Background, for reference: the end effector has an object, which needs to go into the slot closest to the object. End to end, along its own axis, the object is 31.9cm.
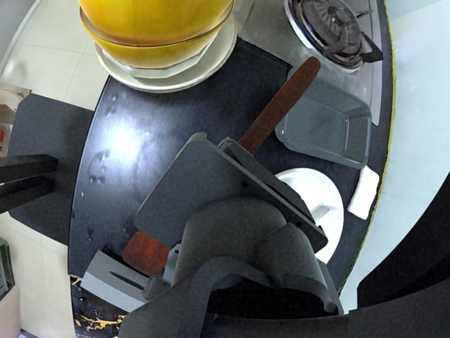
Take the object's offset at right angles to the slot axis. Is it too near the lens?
No
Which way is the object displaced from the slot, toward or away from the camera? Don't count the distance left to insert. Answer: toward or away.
away
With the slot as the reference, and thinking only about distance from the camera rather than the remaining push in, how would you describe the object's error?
Further from the camera than the target
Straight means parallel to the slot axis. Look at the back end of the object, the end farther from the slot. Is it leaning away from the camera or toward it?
Away
